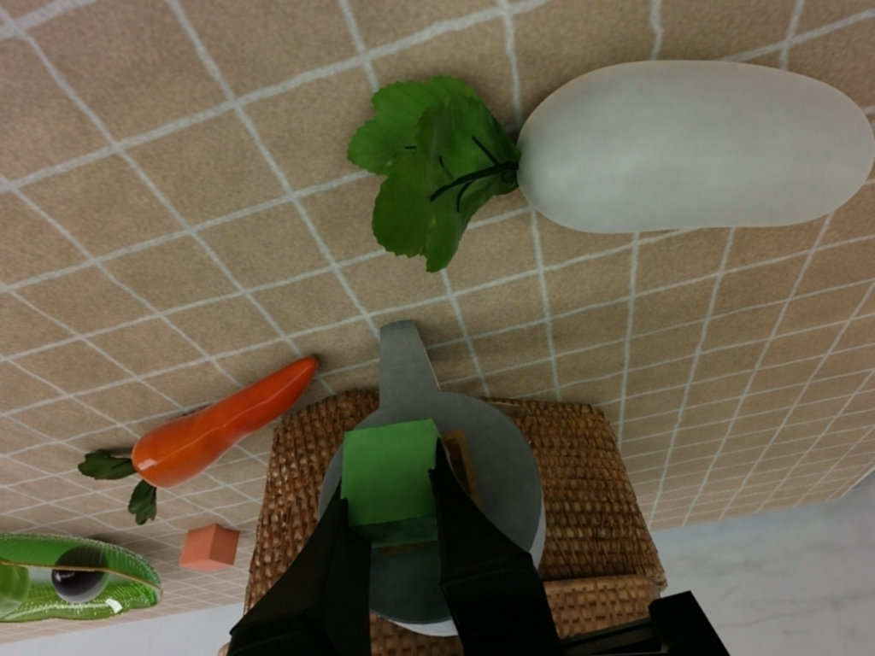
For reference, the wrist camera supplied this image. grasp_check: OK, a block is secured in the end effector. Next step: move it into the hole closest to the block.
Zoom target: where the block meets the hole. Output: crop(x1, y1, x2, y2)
crop(310, 410, 530, 630)
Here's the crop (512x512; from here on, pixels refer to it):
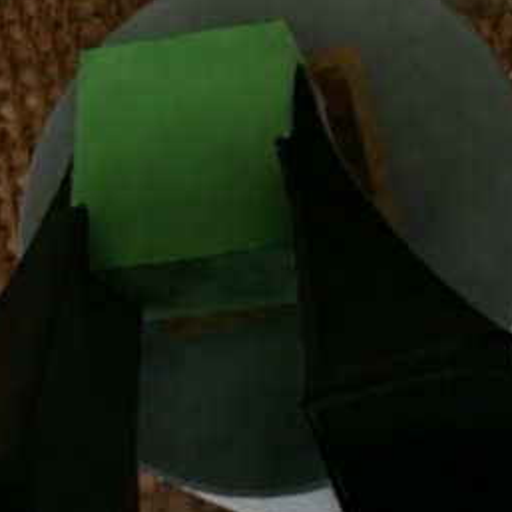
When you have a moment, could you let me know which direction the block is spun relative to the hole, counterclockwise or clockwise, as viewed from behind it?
Clockwise
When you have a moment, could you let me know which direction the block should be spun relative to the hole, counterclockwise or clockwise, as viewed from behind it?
Counterclockwise
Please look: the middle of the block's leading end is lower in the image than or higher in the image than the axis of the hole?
Lower
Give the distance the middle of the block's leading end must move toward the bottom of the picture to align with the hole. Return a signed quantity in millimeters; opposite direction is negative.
-4
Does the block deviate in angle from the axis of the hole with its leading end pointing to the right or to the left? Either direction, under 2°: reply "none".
none
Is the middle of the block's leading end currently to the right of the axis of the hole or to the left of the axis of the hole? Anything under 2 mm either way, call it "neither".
Left
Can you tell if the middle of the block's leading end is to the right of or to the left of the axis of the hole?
Left
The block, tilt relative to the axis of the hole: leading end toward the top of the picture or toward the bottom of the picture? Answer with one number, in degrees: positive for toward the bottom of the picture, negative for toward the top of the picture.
-2
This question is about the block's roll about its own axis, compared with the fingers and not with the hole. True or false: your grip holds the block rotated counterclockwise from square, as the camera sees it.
False
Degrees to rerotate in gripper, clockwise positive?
-7°
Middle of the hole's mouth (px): [267, 183]
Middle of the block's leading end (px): [239, 206]
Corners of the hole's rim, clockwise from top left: [159, 115], [343, 63], [391, 260], [181, 318]
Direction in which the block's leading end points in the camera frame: [0.21, 0.60, 0.78]
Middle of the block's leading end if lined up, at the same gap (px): [265, 180]
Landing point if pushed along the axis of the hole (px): [240, 208]
